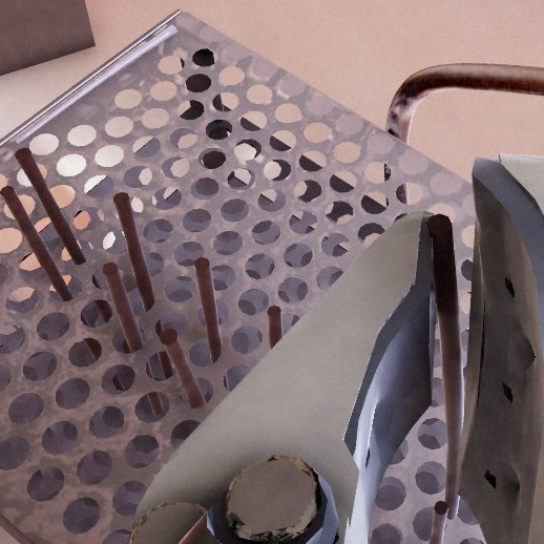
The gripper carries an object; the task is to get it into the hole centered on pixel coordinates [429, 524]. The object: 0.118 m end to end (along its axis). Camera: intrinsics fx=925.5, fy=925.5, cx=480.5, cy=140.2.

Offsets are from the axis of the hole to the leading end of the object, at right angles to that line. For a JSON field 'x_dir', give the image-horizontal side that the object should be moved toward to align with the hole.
left
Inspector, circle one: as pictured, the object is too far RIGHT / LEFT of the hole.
Right
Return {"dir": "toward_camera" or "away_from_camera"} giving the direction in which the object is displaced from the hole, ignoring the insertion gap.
{"dir": "toward_camera"}
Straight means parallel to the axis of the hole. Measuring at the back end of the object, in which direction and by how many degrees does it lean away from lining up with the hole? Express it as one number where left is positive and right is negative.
+5°
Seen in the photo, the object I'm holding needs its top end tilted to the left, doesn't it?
No
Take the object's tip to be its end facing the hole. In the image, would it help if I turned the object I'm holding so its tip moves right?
No
